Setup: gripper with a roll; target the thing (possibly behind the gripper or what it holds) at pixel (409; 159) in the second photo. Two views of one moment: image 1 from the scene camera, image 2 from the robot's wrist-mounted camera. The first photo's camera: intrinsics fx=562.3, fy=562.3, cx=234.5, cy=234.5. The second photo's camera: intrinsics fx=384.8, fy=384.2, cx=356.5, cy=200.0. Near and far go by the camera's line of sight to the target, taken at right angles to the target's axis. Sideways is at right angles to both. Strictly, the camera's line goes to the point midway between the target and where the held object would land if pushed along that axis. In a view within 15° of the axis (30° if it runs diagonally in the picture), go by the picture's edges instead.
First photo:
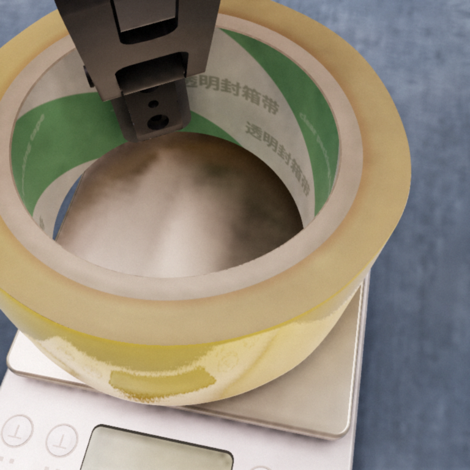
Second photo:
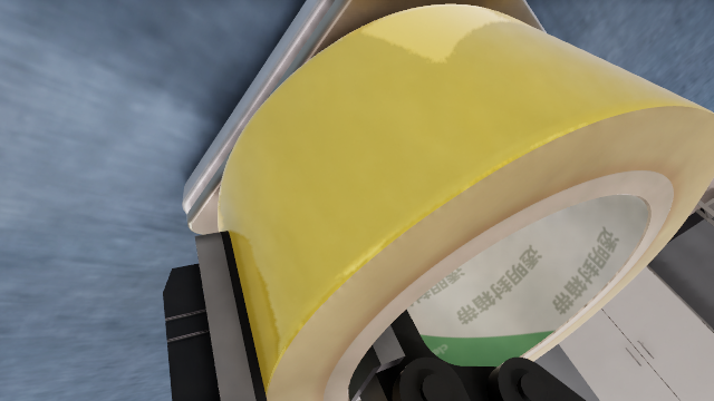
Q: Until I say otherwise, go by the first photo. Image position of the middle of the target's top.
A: (207,251)

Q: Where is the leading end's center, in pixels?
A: (184,230)

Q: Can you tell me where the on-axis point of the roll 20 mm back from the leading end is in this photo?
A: (183,193)

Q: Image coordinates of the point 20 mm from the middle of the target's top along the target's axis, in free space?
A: (203,218)

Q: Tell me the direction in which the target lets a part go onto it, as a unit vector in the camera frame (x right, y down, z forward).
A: [0.02, 0.50, 0.87]

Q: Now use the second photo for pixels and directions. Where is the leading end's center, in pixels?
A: (402,192)

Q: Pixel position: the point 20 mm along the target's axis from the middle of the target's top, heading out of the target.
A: (440,204)

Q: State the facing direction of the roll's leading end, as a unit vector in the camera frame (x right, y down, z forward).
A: [-0.40, -0.64, 0.66]

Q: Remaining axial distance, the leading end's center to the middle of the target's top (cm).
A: 0.9 cm

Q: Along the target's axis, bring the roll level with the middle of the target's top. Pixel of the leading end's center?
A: (390,173)

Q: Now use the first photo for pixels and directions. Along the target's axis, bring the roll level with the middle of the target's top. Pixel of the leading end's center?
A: (186,243)

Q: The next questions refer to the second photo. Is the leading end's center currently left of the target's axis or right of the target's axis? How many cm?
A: 0.7 cm left

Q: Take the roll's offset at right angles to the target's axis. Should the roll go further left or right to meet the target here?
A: right

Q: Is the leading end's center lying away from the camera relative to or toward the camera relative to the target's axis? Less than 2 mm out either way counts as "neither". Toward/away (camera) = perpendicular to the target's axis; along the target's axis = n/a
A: neither

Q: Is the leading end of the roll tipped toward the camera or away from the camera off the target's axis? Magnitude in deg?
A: 3.2° away

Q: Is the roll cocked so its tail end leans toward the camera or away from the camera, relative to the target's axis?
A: Toward

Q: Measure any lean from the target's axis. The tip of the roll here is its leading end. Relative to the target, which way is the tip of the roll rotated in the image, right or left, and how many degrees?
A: Left, 4.2 degrees

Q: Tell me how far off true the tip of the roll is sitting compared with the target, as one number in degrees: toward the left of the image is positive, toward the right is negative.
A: 4.2°

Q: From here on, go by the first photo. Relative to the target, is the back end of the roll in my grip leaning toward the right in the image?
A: Yes

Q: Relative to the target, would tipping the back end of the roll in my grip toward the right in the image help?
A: No

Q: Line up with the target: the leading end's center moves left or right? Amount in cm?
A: 0.6 cm right

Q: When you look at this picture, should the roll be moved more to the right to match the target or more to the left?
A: right
